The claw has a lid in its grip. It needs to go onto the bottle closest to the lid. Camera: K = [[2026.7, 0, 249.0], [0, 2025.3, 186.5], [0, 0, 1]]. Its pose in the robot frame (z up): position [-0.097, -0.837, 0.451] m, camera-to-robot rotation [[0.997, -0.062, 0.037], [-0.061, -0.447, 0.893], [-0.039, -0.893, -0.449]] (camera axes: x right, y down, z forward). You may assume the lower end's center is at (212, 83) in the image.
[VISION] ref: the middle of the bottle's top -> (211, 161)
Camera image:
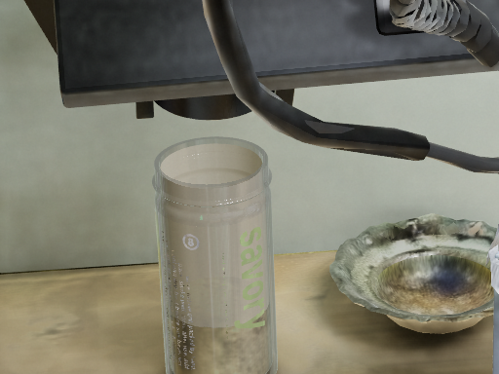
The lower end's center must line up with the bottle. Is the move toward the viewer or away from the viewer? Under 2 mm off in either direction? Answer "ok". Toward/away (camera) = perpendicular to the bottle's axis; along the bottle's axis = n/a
ok
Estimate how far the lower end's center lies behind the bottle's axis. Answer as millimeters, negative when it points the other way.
-0.5
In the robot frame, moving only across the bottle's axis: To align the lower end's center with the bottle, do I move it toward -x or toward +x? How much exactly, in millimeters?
2.2 mm -x
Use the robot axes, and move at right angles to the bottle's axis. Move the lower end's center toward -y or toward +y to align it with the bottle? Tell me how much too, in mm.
0.6 mm +y
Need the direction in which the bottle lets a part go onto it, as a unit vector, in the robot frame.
[0.00, 0.00, -1.00]
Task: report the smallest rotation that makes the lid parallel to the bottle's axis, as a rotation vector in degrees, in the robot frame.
[-10, 0, 0]
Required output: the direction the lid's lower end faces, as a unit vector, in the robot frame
[0.00, 0.18, -0.98]
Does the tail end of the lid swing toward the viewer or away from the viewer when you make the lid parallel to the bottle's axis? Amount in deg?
10° away
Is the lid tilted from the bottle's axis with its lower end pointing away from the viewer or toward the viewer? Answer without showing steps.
away
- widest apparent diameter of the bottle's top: 114 px
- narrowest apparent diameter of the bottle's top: 50 px
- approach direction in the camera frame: [0.04, 0.89, 0.45]
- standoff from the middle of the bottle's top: 34.0 mm
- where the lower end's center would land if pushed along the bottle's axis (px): (216, 161)
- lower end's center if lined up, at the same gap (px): (207, 83)
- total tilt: 10°
